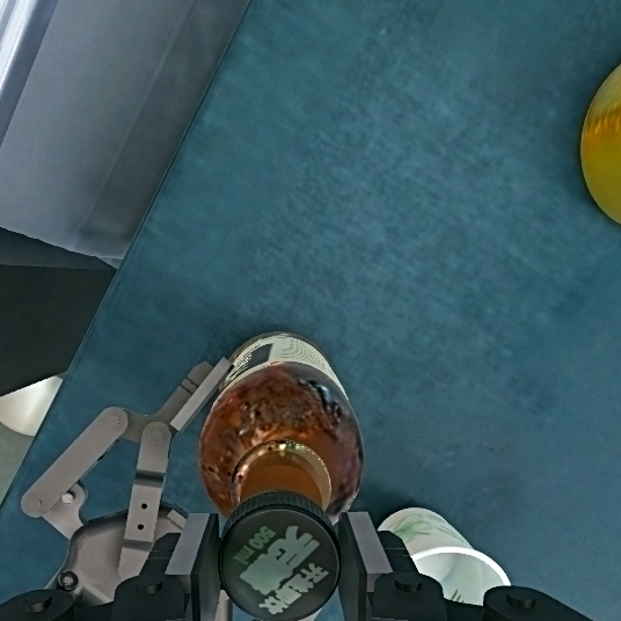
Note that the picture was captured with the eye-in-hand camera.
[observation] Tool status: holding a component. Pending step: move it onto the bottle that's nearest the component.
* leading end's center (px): [278, 545]
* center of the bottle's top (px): [280, 504]
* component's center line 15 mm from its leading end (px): [278, 563]
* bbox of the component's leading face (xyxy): [220, 489, 336, 600]
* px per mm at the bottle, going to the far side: 3.1
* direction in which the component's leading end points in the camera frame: [0.00, -0.16, 0.99]
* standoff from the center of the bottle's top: 25 mm
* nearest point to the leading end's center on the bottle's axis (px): [278, 536]
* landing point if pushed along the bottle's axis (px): [281, 512]
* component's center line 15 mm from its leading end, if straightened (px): [276, 570]
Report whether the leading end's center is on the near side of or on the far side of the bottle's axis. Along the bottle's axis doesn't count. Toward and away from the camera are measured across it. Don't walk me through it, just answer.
far side
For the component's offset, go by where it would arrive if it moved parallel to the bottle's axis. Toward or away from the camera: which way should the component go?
Toward the camera
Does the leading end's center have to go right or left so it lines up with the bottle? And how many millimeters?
0 mm
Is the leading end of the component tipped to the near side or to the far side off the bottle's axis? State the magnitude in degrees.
far side, 6.9°
